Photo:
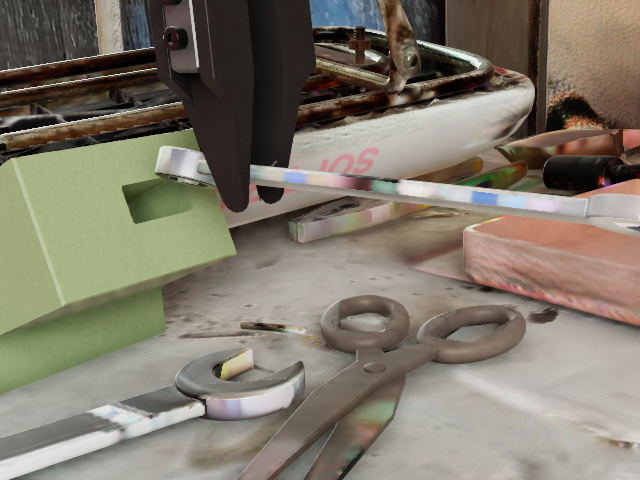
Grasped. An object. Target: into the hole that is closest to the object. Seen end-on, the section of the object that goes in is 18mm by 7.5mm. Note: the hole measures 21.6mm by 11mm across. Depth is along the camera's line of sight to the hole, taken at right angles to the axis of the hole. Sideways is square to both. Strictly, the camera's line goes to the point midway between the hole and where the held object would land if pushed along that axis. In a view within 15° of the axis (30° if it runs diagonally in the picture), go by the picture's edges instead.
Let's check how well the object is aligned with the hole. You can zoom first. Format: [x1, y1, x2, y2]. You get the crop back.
[10, 0, 330, 320]
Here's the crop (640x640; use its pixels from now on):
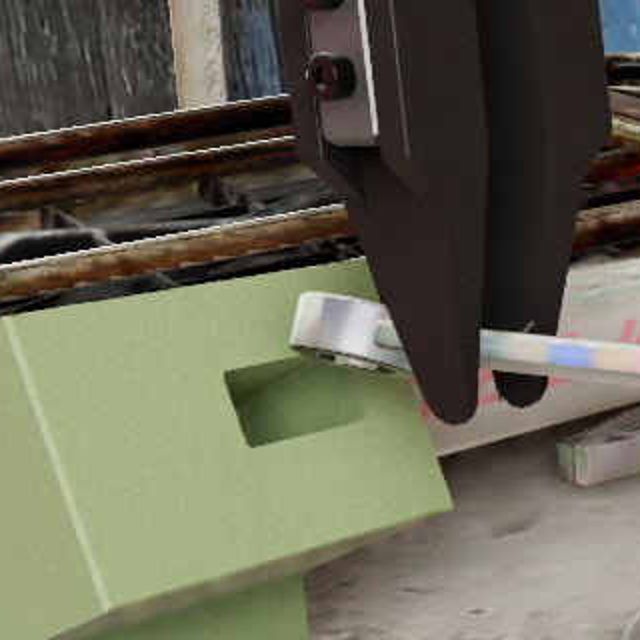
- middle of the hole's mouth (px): [297, 396]
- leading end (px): [316, 331]
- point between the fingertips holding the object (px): [479, 424]
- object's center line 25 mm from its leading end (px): [447, 346]
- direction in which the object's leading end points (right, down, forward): [-0.77, -0.12, 0.63]
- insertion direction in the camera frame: [-0.67, 0.27, 0.69]
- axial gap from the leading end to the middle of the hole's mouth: 8 mm
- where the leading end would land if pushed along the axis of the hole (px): [283, 350]
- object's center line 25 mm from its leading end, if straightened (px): [427, 267]
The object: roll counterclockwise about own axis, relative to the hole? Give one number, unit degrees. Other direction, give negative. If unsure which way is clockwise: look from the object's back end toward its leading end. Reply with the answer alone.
-22
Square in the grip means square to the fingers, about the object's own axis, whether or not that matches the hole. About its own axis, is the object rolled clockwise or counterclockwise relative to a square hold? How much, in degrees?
24° clockwise
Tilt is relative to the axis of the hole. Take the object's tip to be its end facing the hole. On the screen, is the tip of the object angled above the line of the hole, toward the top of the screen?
Yes
